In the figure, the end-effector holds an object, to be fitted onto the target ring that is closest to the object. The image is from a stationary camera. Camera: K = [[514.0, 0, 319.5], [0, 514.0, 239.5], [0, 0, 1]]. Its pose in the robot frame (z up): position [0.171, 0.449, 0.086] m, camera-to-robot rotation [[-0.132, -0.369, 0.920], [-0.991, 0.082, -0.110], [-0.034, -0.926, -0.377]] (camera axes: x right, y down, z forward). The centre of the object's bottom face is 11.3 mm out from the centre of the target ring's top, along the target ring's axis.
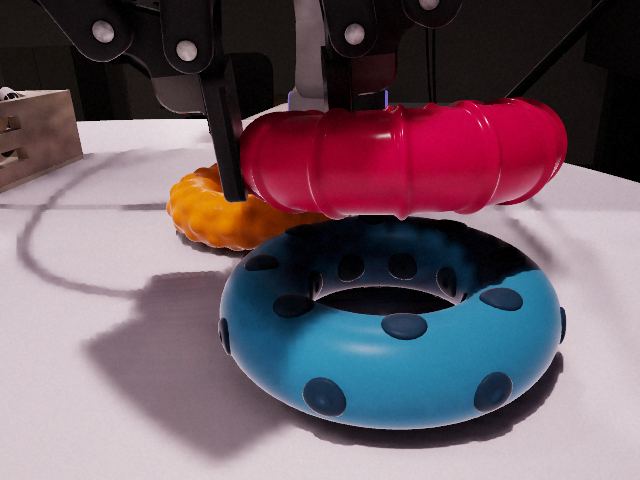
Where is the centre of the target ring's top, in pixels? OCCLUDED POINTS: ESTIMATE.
(385, 255)
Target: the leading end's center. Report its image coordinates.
(394, 196)
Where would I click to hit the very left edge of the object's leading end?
(268, 200)
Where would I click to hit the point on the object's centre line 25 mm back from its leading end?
(393, 113)
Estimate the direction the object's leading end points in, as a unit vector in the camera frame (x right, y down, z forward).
[0.06, 0.97, 0.24]
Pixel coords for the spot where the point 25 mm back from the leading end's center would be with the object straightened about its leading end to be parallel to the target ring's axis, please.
(396, 113)
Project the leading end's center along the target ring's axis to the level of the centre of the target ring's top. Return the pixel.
(394, 230)
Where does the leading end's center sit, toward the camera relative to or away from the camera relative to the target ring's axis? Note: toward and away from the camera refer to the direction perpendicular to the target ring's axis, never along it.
Away
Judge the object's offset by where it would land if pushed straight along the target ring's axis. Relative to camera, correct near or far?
Near
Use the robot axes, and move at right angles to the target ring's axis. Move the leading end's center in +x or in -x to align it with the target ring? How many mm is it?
-x, 19 mm
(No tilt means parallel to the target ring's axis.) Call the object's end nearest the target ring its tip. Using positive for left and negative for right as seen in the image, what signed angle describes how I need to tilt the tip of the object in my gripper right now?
2°
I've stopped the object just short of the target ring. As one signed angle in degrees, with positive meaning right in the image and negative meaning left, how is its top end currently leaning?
-2°
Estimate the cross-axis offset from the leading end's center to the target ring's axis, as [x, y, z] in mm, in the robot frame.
[-18.9, 7.7, 0.0]
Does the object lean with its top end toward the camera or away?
away
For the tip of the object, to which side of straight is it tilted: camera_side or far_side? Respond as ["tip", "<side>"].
["tip", "camera_side"]
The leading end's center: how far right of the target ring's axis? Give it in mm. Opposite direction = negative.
2
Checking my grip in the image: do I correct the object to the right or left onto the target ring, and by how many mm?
Left, 2 mm
